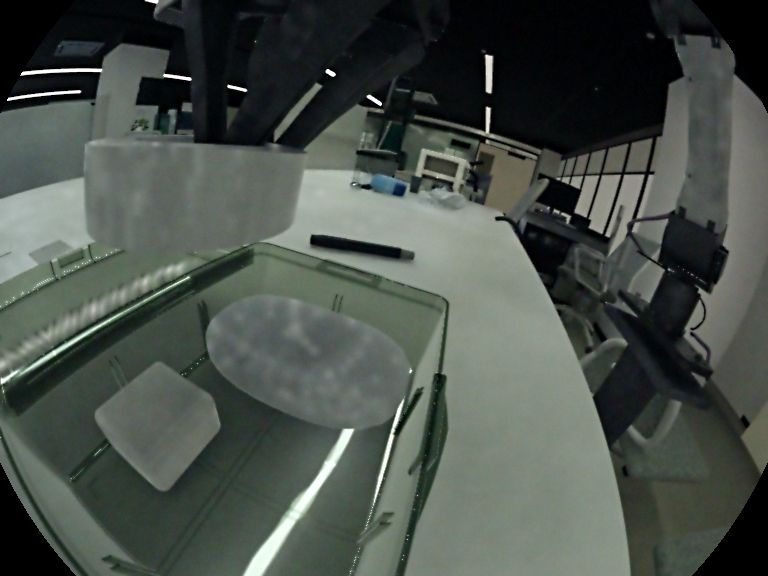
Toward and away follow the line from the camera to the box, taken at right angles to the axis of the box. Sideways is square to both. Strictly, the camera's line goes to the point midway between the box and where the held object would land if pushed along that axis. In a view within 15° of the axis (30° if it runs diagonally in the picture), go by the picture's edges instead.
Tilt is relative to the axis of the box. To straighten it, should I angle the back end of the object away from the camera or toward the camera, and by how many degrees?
Away from the camera, 2 degrees

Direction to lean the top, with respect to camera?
Away from the camera.

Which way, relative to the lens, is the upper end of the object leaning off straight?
Toward the lens

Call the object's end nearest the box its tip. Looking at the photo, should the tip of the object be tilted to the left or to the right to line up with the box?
To the right.

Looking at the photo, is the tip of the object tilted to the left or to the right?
To the left.

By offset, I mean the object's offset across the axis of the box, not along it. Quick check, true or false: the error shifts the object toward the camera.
False

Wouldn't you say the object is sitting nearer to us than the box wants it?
No

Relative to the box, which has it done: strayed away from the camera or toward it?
away

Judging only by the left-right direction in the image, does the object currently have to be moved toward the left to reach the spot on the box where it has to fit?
No

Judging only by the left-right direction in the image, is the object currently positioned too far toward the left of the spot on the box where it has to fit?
Yes
